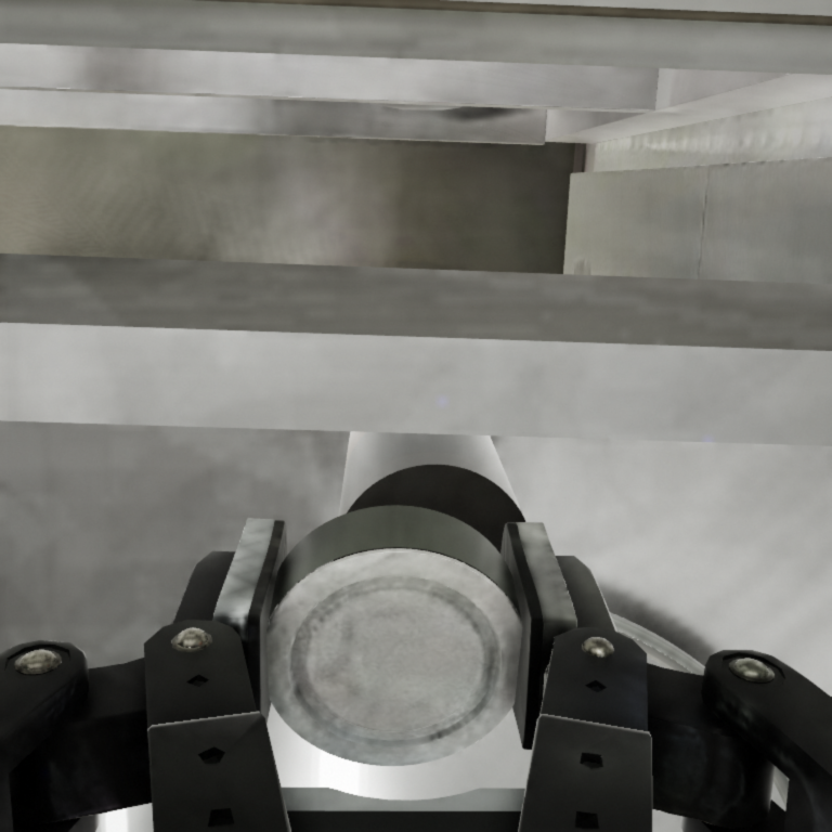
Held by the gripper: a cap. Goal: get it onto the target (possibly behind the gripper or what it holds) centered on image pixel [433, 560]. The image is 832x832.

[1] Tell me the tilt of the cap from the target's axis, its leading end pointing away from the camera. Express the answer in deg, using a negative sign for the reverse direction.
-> -12
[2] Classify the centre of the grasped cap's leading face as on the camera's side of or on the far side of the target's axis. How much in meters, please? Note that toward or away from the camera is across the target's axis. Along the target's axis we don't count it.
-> 0.0064 m to the camera's side
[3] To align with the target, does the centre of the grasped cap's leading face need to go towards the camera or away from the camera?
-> Away
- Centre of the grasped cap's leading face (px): (393, 613)
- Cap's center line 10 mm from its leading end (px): (394, 652)
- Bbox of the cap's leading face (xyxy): [268, 505, 517, 710]
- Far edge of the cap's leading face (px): (403, 710)
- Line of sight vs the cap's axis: 36°
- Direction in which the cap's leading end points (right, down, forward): [-0.04, -0.42, 0.91]
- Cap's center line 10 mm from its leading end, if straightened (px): (394, 641)
